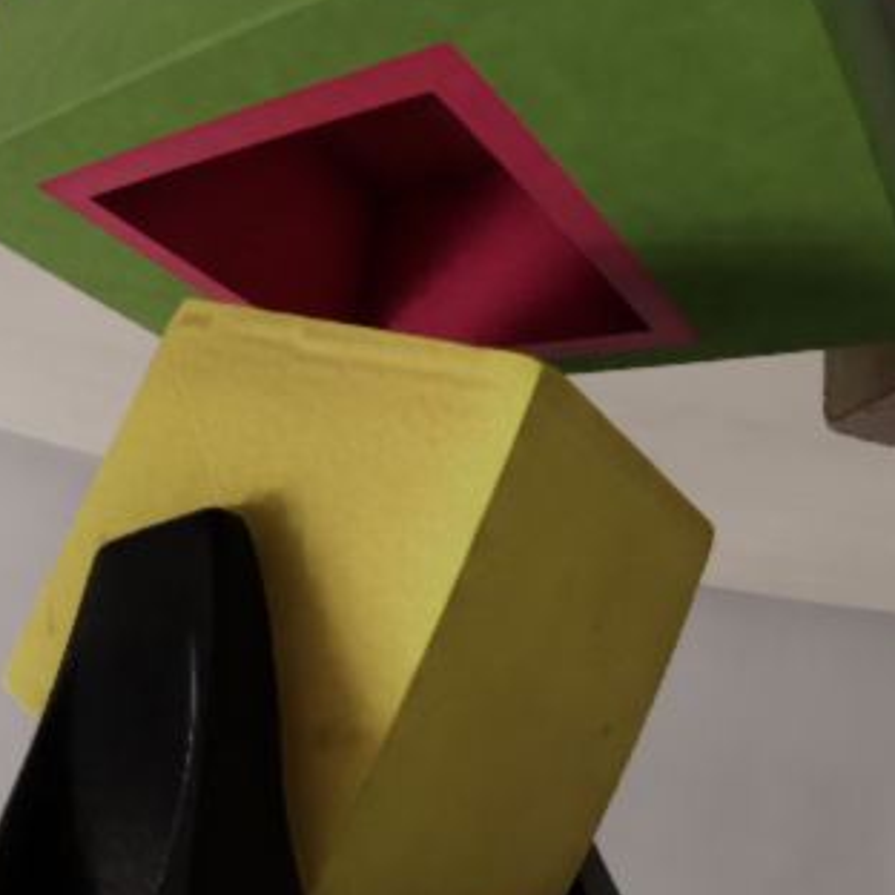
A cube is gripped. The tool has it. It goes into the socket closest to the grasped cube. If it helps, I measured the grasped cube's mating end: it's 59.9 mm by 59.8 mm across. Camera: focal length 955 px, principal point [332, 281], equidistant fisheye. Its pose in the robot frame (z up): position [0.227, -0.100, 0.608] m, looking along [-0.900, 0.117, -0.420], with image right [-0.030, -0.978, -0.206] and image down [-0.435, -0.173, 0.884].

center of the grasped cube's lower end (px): [460, 418]
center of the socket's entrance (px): [374, 264]
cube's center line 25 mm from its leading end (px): [389, 586]
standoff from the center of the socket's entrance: 19 mm
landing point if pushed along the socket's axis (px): [480, 296]
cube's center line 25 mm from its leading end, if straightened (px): [428, 596]
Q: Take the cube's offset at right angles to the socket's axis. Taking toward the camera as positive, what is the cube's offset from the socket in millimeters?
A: -4 mm
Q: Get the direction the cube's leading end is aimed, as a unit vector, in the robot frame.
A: [0.11, -0.21, -0.97]
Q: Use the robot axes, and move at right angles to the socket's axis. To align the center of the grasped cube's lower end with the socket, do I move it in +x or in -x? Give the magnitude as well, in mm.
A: 4 mm +x
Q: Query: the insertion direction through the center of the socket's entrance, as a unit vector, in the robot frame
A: [0.00, 0.00, -1.00]
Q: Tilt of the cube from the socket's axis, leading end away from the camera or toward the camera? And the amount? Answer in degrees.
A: 6.7 degrees toward
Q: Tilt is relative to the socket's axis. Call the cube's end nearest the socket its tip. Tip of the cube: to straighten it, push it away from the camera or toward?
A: Away
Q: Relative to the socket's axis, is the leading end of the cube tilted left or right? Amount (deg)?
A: 12.1 degrees right
